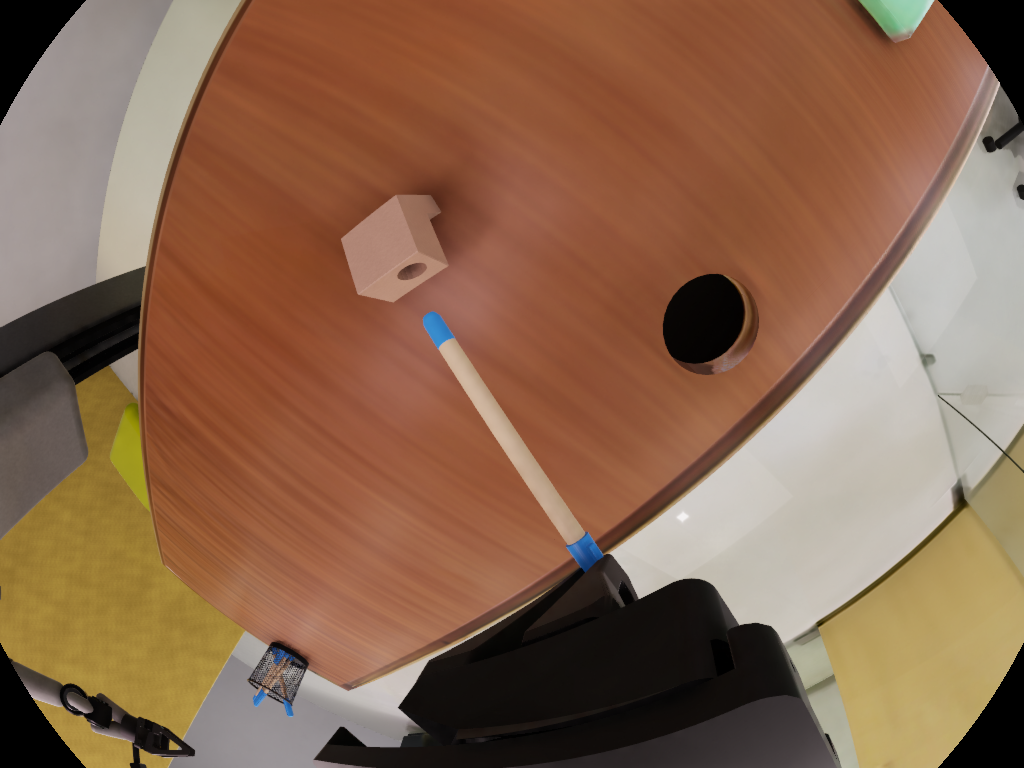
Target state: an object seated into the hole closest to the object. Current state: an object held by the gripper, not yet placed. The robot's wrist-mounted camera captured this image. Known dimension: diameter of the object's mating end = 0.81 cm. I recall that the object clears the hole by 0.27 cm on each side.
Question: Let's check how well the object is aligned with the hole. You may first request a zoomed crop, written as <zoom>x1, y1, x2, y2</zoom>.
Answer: <zoom>350, 230, 520, 400</zoom>
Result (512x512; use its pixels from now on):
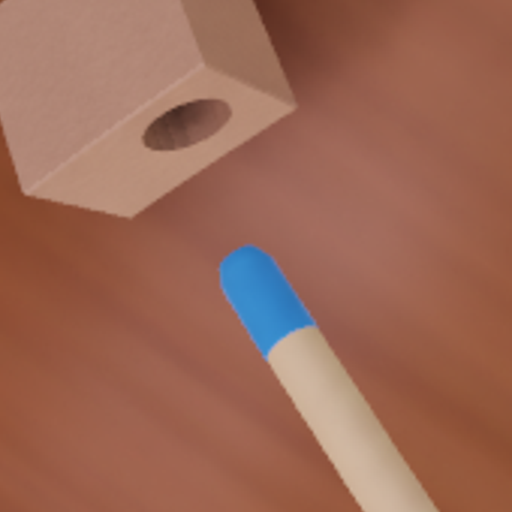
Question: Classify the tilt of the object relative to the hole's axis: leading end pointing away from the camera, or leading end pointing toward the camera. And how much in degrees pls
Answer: away, 6°
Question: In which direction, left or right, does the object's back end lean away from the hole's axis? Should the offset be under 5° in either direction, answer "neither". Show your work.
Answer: Leading end at [238, 259]
30 mm back along its center line: [355, 441]
If it were straight, that would be at [321, 465]
The difference has a component of 40.1 px right
At about 7.88 px/mm, that's 40.1 / 7.88 = 5.1 mm
Its back end leans asin(5.1 / 30) = 10° that way, so its leading end points left
=> right
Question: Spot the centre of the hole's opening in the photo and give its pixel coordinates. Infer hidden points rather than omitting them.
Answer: [187, 125]
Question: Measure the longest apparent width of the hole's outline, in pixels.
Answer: 94 px
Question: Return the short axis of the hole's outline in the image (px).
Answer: 42 px
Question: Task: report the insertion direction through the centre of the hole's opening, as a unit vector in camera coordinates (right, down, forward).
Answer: [-0.40, -0.91, 0.11]
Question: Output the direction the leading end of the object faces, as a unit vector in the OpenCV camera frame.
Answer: [-0.55, -0.81, 0.18]
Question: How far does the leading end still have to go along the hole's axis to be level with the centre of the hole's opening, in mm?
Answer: 22.9 mm
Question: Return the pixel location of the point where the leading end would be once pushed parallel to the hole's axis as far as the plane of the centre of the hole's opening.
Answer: [183, 117]
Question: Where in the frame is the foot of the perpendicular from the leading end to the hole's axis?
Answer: [241, 265]
